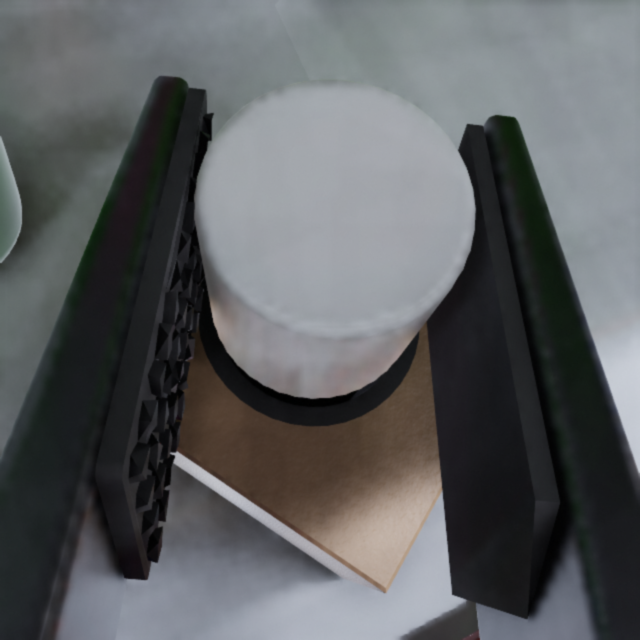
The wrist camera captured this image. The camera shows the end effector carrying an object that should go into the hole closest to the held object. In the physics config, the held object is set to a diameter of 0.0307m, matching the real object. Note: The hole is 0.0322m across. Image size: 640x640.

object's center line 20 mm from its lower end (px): [326, 248]
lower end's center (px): [313, 299]
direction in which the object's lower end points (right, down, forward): [-0.08, 0.28, 0.96]
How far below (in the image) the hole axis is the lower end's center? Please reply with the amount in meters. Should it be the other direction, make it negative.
+0.0020
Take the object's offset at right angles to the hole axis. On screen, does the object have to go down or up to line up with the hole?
Up
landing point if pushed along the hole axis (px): [298, 323]
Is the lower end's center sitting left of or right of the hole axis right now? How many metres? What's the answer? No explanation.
0.0024 m left
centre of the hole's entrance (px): [312, 312]
